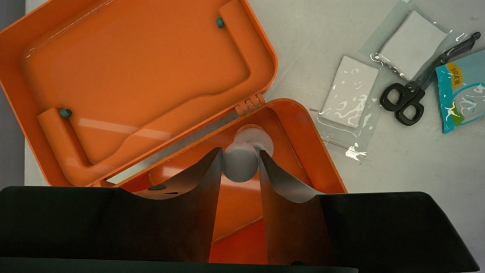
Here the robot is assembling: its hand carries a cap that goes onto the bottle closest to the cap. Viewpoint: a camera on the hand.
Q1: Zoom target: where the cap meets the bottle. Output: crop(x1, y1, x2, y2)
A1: crop(200, 100, 300, 200)
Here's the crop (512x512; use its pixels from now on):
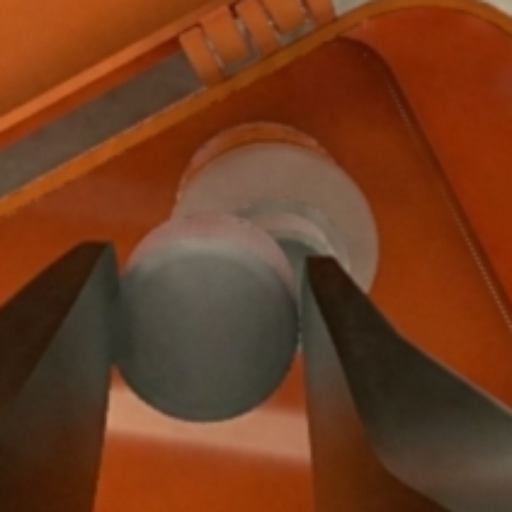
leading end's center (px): [208, 298]
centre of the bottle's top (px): [282, 292]
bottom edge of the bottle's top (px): [281, 355]
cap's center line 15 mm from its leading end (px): [204, 323]
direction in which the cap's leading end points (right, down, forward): [0.03, -0.13, 0.99]
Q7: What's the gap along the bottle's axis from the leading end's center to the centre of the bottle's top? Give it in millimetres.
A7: Can't tell exactly from nearly end-on: roughly 9 to 29 mm. A side view would help.
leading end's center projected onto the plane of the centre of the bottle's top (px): [209, 272]
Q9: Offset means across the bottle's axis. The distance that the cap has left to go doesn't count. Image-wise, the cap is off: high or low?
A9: High
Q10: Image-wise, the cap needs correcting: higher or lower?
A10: Lower
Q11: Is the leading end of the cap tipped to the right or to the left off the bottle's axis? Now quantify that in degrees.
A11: 1.5° right
